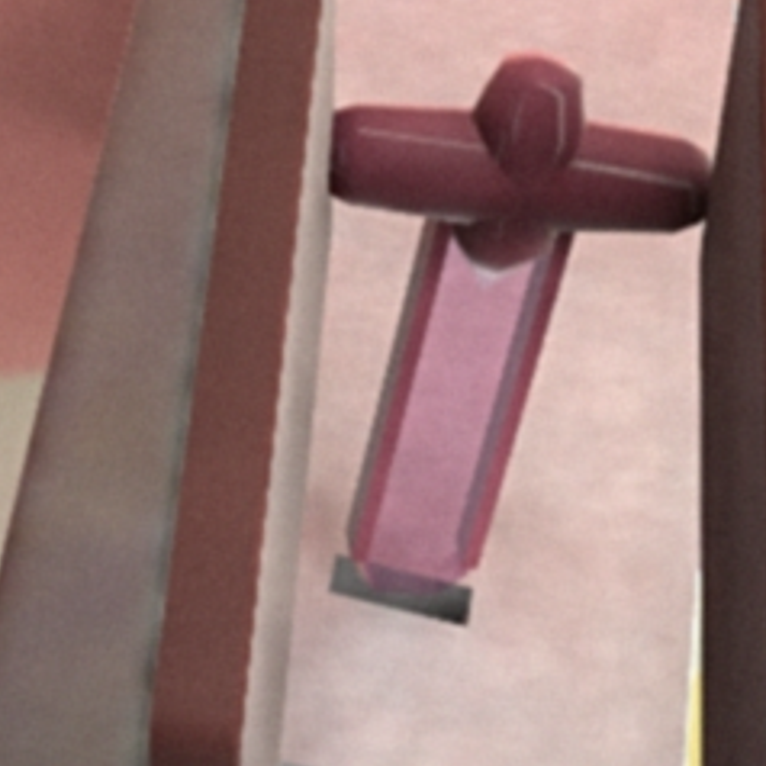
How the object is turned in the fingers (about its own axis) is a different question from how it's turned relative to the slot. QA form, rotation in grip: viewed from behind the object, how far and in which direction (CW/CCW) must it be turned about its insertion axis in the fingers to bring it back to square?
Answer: 10° CW

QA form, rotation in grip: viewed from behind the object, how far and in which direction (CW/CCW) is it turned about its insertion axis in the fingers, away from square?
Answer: 10° CCW

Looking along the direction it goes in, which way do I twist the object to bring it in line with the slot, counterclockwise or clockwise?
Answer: Twist it 14° clockwise.

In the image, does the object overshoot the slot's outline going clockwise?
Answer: No.
